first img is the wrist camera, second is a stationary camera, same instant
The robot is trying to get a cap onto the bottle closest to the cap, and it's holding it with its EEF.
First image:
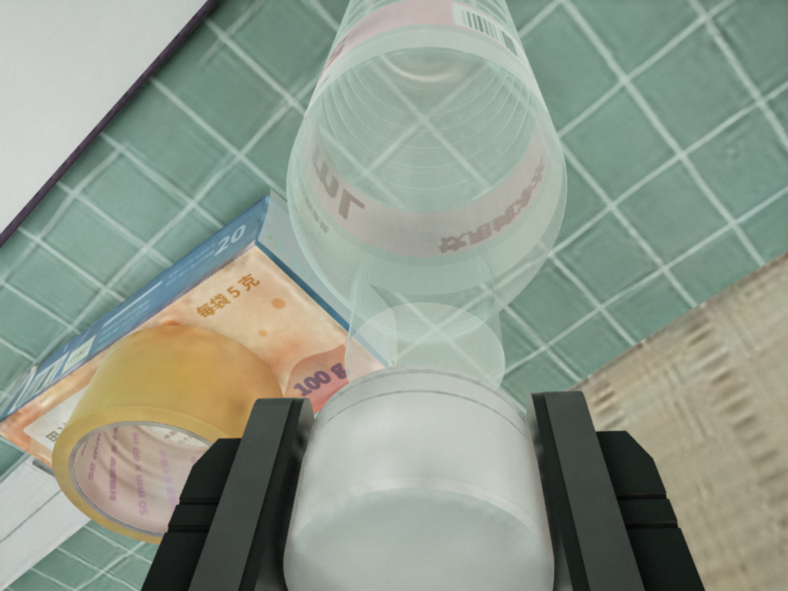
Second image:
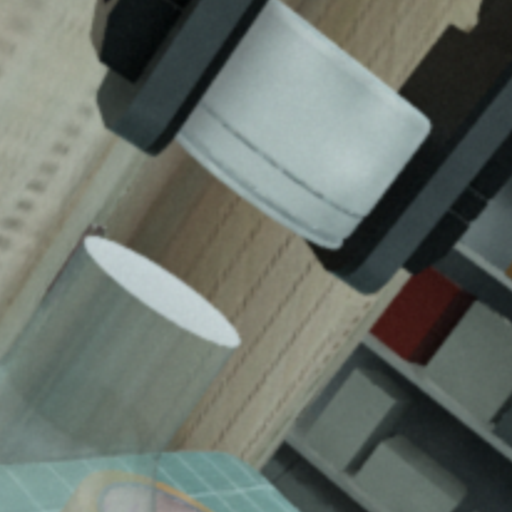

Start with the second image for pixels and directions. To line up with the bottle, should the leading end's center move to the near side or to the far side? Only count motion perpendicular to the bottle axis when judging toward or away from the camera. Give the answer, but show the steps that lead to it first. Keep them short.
The second image: leading end at [249, 179], bottle at [164, 290]
The first image: leading end at [420, 453], bottle at [424, 367]
Let g be the gap along the axis, d the offset away from the second image's camera, and s the offset to the right in the second image
s ≈ 0.9 mm
In the second image it looks 19.1 mm out along the axis: 0.98 g + 0.21 d = 19.1
In the first image it looks 11.9 mm out along the axis: 0.66 g + 0.72 d - 0.23 s = 11.9
Solving: g = 19.8 mm, d = -1.3 mm
Answer: Far side
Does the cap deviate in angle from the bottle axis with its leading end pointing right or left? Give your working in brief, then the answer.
Leading end at [249, 179]
20 mm back along its center line: [339, 58]
If it were straight, that would be at [335, 56]
The difference has a component of 4.5 px right
At about 7.61 px/mm, that's 4.5 / 7.61 = 0.6 mm
Its tail end leans asin(0.6 / 20) = 2° that way, so its leading end points left
Answer: Left
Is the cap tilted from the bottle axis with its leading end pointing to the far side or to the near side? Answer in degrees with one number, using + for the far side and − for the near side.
+4
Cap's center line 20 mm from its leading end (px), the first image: [418, 578]
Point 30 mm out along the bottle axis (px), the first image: [423, 523]
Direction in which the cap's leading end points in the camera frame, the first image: [0.05, -0.51, 0.86]
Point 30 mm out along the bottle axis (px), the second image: [287, 113]
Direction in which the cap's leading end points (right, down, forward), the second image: [-0.60, 0.76, 0.24]
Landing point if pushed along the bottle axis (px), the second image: [168, 296]
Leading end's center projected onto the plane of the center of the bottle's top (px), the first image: [421, 359]
